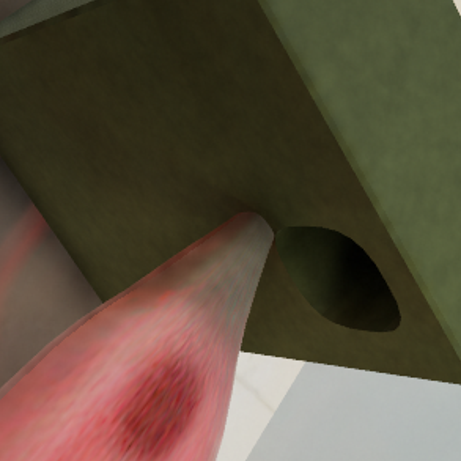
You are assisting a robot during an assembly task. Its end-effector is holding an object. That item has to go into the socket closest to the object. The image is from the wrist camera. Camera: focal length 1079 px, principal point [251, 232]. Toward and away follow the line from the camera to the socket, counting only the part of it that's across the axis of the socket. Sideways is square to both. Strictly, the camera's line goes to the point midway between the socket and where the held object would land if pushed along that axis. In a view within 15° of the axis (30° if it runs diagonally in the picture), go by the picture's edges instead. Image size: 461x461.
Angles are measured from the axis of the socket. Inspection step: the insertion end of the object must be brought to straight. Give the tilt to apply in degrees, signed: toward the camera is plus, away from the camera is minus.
6°

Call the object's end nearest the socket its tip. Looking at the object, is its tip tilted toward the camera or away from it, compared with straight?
away

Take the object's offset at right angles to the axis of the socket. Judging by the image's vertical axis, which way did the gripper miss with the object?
Up

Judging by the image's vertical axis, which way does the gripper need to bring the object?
Down

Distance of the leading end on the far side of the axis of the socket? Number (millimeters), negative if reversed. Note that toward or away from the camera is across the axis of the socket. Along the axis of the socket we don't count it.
3.7

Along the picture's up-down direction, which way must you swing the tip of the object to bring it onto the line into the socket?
Downward
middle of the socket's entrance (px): [335, 279]
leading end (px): [254, 226]
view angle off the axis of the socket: 61 degrees
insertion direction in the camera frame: [0.65, -0.60, 0.46]
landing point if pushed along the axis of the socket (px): [257, 223]
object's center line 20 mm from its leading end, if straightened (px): [114, 354]
